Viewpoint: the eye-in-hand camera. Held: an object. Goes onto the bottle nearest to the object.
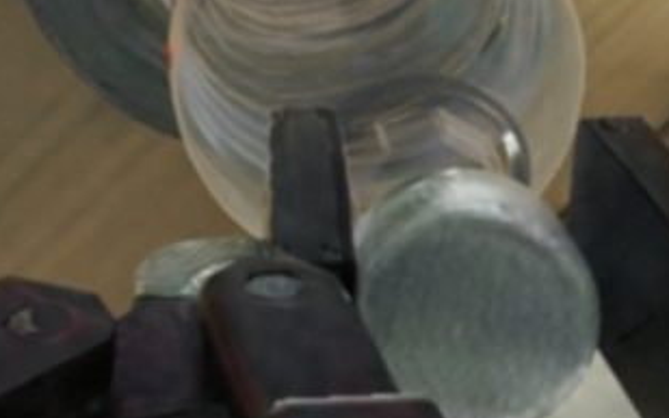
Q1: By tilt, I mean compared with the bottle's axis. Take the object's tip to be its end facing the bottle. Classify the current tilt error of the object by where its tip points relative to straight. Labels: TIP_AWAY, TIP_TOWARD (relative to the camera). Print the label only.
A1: TIP_AWAY
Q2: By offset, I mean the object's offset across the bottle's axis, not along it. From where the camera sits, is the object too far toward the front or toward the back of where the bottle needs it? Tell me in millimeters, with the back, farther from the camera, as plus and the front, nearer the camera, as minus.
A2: -6.2 mm
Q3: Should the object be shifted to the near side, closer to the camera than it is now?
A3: No
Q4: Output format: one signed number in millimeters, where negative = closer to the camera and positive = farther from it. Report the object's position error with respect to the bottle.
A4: -6.2
